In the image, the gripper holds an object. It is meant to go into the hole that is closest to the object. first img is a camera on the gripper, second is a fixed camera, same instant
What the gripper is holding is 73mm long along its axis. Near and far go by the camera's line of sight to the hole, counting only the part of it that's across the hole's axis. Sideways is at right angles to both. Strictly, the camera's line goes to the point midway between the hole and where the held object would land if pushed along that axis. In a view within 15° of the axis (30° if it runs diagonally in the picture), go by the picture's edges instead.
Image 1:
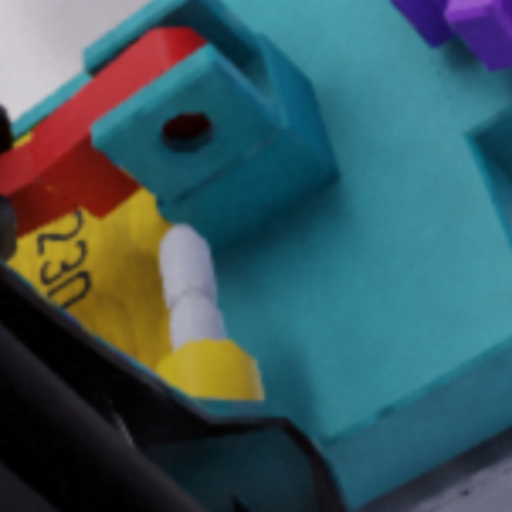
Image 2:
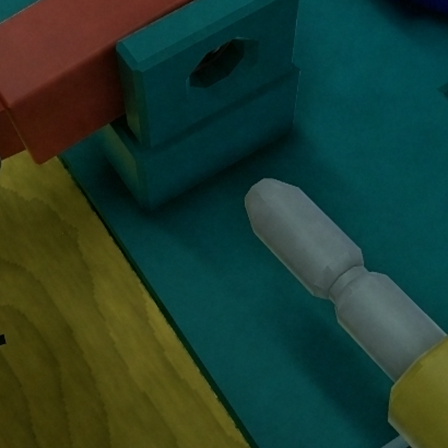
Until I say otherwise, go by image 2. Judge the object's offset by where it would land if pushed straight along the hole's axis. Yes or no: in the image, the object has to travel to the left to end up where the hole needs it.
No

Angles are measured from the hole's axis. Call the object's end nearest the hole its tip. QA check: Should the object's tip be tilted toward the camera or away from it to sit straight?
The tip should be tilted 5° toward the camera.

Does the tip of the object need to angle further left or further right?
Further right
